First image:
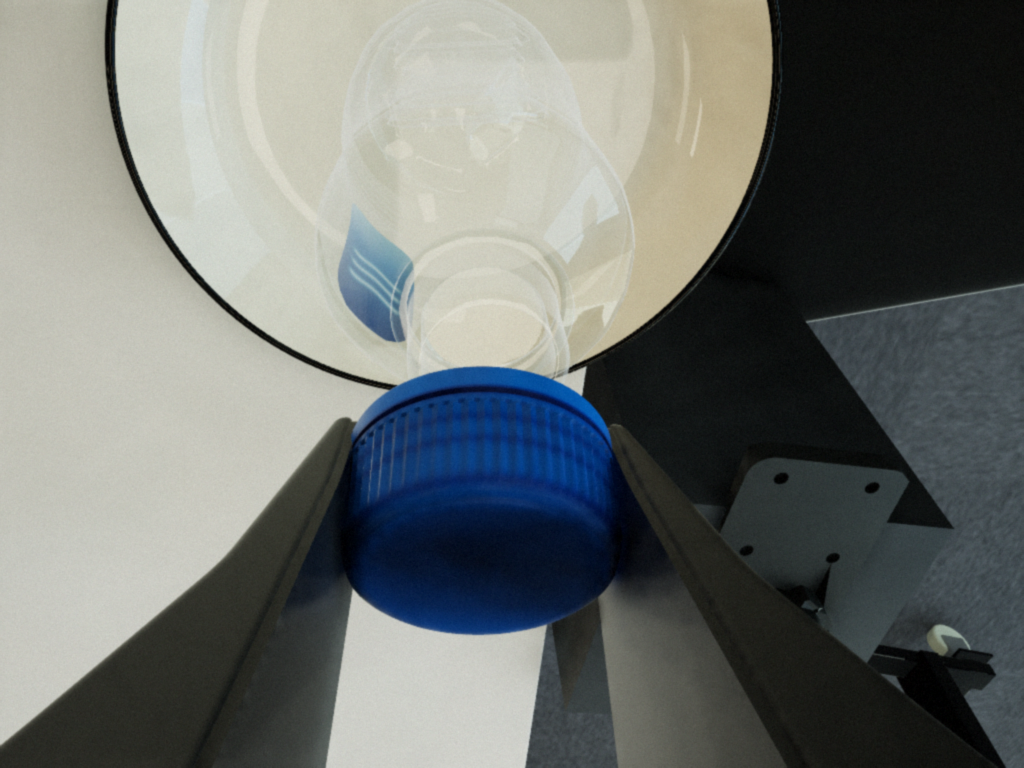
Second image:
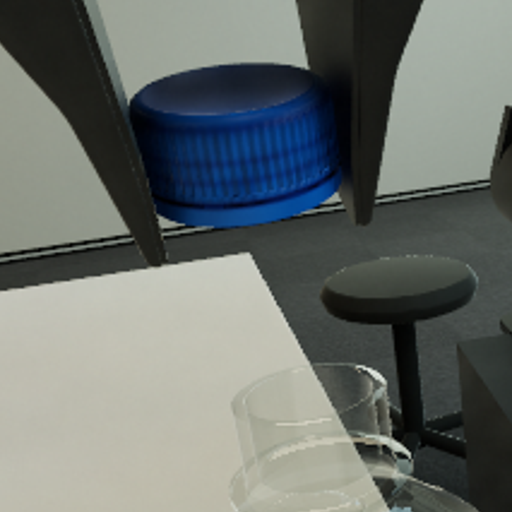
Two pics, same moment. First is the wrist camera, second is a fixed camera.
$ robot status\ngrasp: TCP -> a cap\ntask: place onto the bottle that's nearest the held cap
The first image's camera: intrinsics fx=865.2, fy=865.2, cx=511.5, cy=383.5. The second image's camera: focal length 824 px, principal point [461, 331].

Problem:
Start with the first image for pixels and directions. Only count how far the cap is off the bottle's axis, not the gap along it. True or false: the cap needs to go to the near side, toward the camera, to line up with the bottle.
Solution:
False
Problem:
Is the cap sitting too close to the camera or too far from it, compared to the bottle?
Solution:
Too close
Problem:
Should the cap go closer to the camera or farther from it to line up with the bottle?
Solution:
Farther
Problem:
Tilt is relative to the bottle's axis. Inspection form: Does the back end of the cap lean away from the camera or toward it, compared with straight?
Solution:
The back end leans 12° away from the camera.
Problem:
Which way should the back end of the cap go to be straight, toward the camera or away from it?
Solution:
Toward the camera, by 12°.
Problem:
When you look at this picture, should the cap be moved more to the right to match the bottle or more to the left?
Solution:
right
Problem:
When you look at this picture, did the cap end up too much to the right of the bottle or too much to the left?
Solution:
left
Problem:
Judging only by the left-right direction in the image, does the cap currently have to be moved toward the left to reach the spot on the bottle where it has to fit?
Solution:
No
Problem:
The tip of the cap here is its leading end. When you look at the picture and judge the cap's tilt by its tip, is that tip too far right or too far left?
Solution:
The tip is too far right.
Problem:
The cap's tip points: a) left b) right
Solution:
b
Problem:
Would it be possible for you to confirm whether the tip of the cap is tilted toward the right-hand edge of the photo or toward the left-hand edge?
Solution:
It is tilted toward the right-hand edge.
